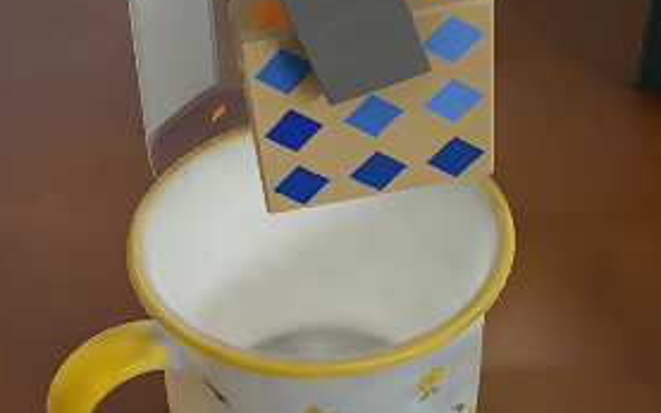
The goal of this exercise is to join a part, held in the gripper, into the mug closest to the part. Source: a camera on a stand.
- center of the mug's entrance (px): (317,227)
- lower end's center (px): (359,120)
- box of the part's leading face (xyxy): [239, 30, 494, 218]
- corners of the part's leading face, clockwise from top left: (239,69), (444,30), (494,176), (267,218)
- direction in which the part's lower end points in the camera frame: [0.19, 0.65, 0.74]
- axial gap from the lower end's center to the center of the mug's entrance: 3.04 cm
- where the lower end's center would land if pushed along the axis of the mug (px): (360,209)
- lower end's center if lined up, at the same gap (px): (314,138)
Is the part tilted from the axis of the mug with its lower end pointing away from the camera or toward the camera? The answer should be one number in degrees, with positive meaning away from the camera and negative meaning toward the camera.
7
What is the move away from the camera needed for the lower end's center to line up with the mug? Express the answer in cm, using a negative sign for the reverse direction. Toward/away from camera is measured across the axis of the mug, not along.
-0.72
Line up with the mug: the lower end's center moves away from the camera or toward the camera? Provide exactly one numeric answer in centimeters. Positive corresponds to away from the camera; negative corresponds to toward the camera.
-0.72
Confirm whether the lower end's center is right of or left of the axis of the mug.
right
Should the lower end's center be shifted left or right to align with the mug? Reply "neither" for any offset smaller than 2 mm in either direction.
left
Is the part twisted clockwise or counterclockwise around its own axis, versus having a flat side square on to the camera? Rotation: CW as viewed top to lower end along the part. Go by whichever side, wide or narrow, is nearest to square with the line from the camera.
counterclockwise
